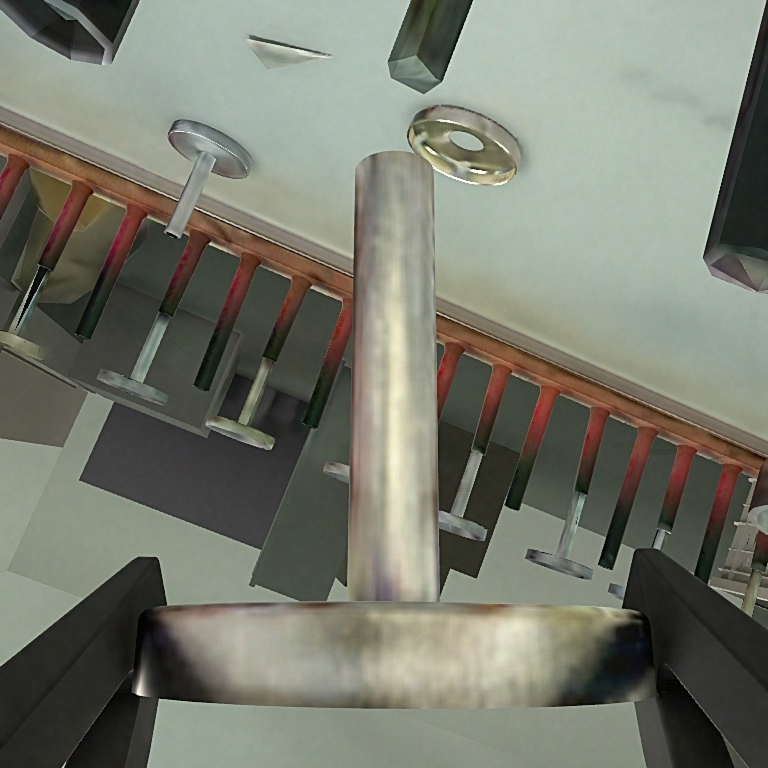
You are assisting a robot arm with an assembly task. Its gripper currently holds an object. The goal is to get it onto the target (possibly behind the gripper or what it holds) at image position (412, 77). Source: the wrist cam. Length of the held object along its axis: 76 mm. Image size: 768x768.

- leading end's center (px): (394, 173)
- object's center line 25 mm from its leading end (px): (394, 321)
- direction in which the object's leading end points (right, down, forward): [0.01, -0.95, 0.30]
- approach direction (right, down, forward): [0.36, -0.92, 0.17]
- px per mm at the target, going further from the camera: 3.4
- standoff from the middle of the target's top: 12.7 mm
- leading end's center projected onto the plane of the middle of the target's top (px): (423, 103)
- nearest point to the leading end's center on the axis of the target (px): (381, 150)
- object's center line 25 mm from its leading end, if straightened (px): (335, 316)
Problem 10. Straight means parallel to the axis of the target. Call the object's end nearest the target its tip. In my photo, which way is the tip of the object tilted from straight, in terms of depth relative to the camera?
Away from the camera
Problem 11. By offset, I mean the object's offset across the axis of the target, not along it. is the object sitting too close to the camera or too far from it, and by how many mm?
too far from the camera, 5.8 mm
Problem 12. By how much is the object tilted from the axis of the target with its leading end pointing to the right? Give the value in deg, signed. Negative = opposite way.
-19.1
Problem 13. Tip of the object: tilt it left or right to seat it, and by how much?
Right by 19.1°
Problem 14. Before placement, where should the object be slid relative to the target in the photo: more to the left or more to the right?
It should be slid more to the left.
